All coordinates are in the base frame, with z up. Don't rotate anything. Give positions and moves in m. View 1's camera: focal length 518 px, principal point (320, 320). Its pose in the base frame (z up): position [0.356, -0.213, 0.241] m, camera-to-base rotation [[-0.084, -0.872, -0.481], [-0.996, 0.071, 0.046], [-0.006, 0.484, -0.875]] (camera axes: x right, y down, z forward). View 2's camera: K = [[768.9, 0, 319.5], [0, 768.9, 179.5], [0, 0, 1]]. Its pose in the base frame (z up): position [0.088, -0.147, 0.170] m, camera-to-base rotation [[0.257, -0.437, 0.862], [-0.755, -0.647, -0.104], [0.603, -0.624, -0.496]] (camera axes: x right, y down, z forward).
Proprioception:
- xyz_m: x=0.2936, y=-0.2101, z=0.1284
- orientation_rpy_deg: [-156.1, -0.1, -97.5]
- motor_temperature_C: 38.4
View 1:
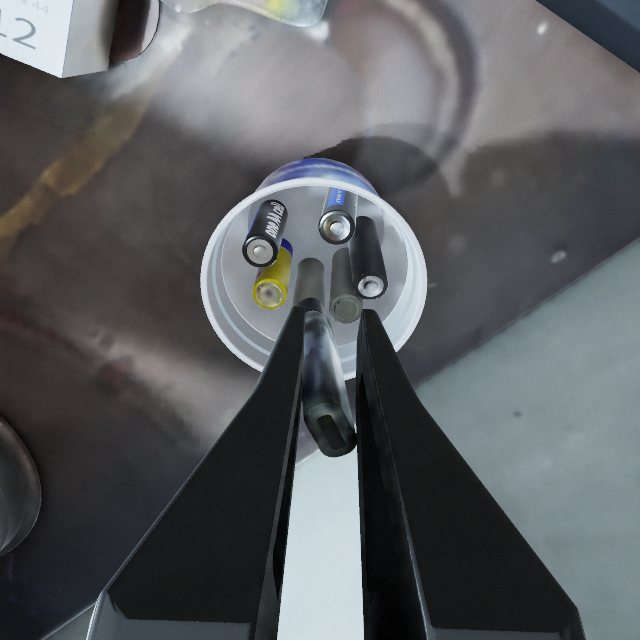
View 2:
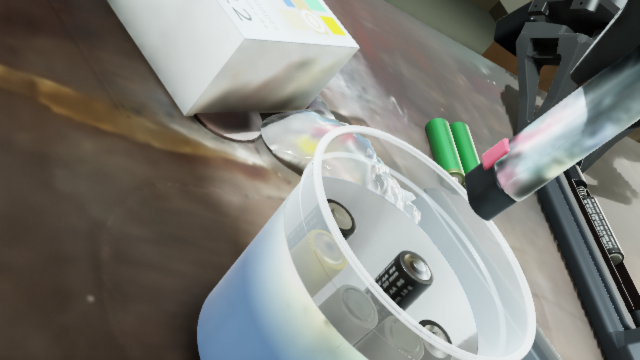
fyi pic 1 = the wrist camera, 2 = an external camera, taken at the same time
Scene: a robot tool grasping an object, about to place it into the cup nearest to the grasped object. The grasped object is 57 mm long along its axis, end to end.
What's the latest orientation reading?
[-156.1, -0.1, -97.5]

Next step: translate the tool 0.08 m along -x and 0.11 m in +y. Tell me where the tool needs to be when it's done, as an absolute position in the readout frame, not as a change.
x=0.2136, y=-0.1001, z=0.1284
